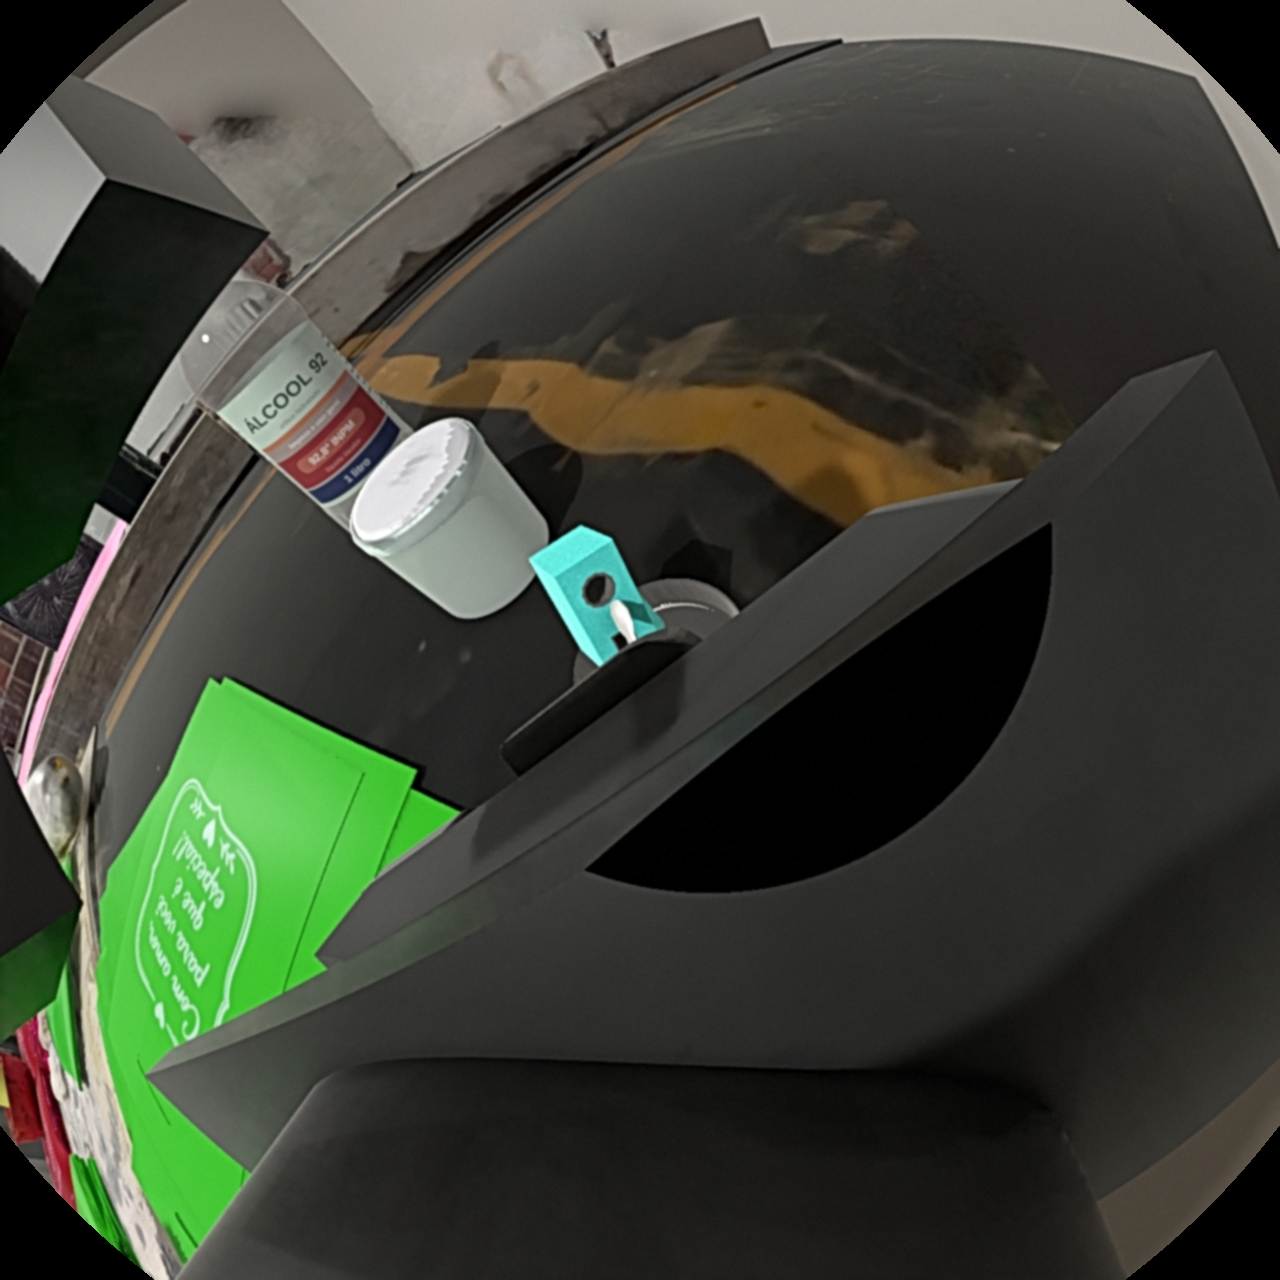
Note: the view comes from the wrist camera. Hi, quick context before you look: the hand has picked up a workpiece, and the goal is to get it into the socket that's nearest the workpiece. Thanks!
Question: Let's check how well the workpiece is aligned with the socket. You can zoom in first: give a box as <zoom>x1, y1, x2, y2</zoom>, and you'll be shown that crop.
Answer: <zoom>570, 550, 670, 650</zoom>
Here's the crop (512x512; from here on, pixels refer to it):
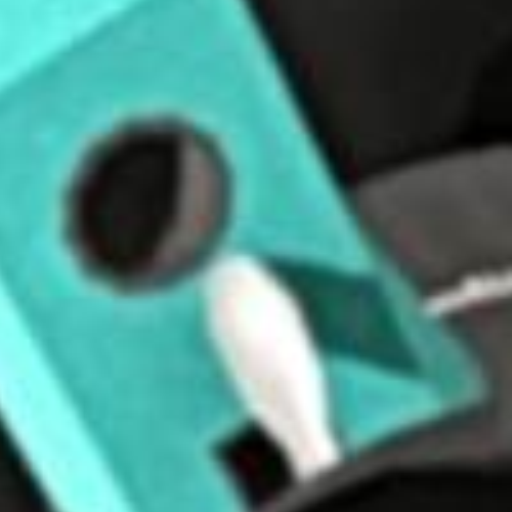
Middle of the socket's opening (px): [148, 205]
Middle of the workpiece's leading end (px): [230, 270]
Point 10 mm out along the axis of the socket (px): [224, 255]
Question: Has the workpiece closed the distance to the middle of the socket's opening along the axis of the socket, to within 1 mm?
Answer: Yes
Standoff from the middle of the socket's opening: 0.5 mm
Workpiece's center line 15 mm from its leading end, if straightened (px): [351, 351]
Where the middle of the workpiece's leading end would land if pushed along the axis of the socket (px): [226, 268]
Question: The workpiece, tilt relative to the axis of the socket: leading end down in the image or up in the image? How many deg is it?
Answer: Up, 16°
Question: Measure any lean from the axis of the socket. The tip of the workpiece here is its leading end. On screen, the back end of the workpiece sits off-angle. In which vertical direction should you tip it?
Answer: Up
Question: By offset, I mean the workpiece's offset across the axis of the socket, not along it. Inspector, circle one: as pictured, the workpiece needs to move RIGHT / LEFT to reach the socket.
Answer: Left
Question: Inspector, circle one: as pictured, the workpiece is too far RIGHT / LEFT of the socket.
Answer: Right
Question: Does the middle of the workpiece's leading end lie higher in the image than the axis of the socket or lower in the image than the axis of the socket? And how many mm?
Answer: Lower, 4.4 mm
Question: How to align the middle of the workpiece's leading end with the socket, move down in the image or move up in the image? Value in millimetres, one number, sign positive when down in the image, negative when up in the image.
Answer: -4.4
